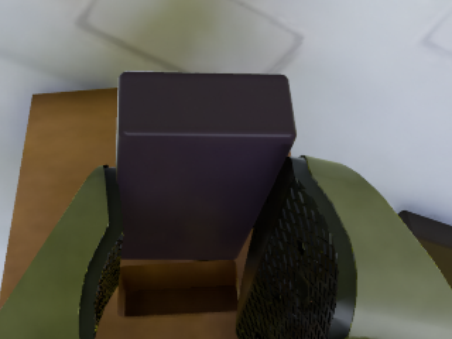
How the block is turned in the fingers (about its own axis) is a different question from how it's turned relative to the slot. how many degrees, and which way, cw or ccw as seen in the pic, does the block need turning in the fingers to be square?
2° cw
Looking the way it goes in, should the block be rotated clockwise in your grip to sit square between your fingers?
Yes
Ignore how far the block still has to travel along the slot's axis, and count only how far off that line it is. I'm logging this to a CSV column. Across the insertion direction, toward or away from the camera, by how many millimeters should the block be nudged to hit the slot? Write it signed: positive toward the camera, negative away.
4
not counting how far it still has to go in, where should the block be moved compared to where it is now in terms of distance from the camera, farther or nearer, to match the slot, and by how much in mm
nearer, 4 mm
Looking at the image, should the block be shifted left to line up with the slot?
Yes
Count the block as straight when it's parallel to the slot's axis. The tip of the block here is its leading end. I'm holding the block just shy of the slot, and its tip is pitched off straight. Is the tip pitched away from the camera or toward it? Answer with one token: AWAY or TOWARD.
AWAY
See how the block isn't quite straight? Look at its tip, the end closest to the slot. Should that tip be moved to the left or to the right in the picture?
Right
